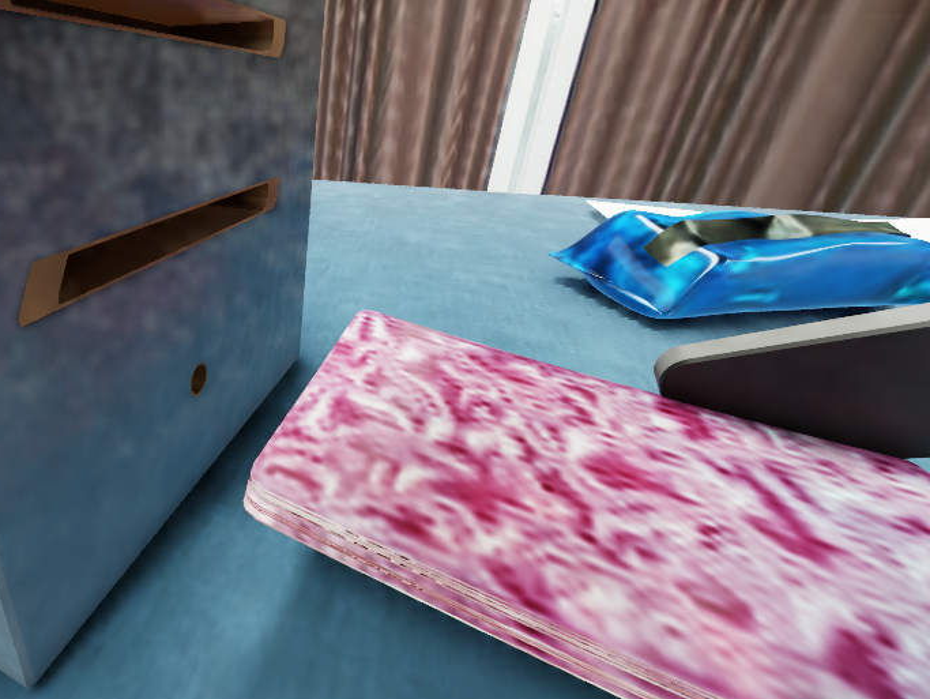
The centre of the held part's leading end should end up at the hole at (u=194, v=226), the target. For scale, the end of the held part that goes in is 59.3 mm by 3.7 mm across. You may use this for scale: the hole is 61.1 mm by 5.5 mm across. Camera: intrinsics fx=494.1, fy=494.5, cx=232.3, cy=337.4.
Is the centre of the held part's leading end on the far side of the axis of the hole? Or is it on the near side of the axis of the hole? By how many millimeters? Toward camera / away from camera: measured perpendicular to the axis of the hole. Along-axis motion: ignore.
far side, 13 mm

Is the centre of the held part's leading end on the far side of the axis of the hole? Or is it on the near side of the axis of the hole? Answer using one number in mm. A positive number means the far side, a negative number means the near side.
13

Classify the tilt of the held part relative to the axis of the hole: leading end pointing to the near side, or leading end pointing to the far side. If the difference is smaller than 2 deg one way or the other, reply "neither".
neither

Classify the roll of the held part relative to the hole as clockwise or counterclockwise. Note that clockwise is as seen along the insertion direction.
counterclockwise

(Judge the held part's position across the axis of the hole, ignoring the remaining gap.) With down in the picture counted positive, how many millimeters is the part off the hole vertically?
22 mm

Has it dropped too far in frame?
Yes

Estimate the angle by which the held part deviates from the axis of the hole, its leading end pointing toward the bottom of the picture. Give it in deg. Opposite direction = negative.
-5

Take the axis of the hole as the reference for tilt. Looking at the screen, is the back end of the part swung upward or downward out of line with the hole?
downward
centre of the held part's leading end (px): (313, 381)
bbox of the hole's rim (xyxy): [59, 184, 268, 304]
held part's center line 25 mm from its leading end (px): (466, 433)
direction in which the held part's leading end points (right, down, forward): [-0.88, -0.29, 0.38]
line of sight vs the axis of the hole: 60 deg
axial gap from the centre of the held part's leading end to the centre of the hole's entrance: 21 mm
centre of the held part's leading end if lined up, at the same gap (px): (319, 242)
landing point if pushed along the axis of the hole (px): (206, 354)
